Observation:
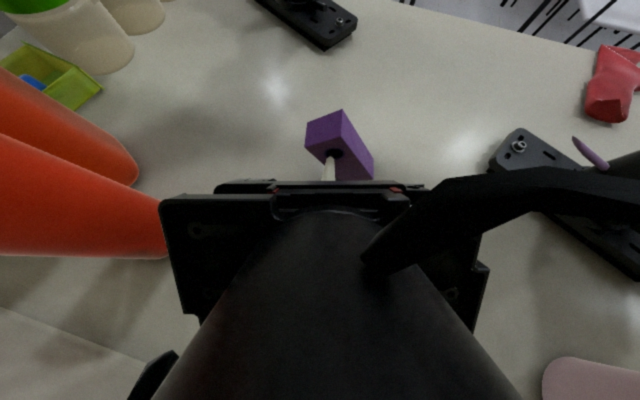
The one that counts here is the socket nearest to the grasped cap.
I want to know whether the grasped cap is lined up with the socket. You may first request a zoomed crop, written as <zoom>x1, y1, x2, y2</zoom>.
<zoom>280, 110, 380, 210</zoom>
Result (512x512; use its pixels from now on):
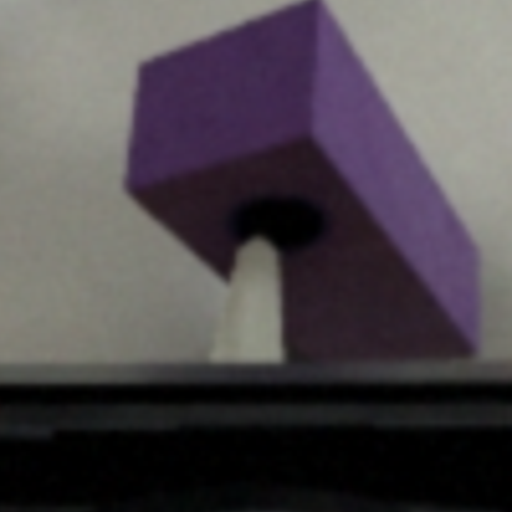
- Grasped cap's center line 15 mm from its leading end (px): (251, 327)
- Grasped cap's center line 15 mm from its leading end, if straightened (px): (253, 322)
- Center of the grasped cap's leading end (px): (259, 241)
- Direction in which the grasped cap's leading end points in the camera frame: [0.10, -0.98, 0.19]
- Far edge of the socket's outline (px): (276, 248)
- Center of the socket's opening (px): (278, 224)
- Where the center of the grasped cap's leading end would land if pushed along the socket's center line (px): (260, 223)
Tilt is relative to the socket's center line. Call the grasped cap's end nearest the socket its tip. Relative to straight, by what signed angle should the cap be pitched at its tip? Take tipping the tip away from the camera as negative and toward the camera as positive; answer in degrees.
-8°
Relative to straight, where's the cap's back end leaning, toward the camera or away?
It's leaning away from the camera.
